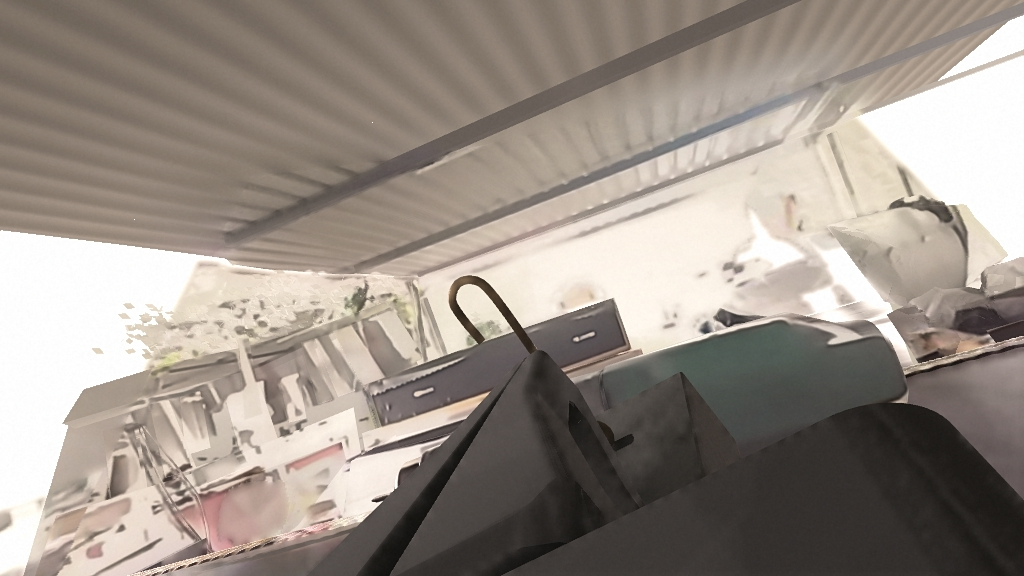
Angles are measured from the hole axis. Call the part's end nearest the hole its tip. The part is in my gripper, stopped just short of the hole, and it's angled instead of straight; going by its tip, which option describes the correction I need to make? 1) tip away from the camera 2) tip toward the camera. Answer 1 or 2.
1

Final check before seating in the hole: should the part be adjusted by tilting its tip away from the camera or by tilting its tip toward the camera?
It should be adjusted by tilting its tip 10.5° away from the camera.

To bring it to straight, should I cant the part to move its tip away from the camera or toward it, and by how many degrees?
Tip away from the camera, 10.5°

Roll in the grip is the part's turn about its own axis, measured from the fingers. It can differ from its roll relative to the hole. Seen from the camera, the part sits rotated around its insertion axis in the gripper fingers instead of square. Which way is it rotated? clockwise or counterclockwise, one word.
clockwise

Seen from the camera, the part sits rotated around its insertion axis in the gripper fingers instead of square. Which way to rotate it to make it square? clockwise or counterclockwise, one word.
counterclockwise

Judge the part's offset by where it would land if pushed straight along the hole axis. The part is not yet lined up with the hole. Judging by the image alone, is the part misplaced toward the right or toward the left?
Toward the left

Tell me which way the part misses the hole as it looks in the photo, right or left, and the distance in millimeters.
Left, 2.1 millimeters

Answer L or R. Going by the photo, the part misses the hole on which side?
L

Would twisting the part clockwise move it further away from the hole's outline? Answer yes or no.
Yes
